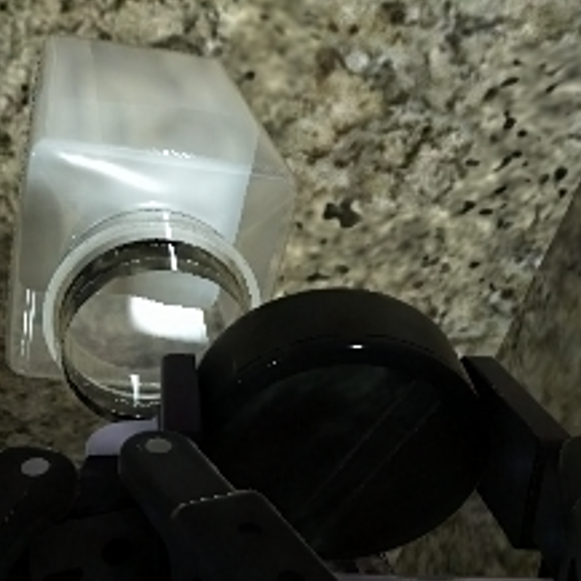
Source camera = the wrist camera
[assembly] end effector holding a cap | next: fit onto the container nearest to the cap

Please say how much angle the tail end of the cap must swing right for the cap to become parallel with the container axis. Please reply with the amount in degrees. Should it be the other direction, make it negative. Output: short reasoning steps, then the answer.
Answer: Leading end at (323, 399)
10 mm back along its center line: (331, 431)
If it were straight, that would be at (337, 430)
The difference has a component of 6.0 px left
At about 5.19 px/mm, that's 6.0 / 5.19 = 1.2 mm
Its tail end leans asin(1.2 / 10) = 7° that way, so its leading end points right
Answer: +7

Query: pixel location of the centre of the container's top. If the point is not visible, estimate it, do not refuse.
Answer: (158, 355)

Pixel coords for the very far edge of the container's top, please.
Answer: (185, 430)

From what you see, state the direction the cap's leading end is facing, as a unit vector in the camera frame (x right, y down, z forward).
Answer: [0.04, -0.54, 0.84]

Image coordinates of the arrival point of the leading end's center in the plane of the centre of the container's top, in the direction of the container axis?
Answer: (291, 326)
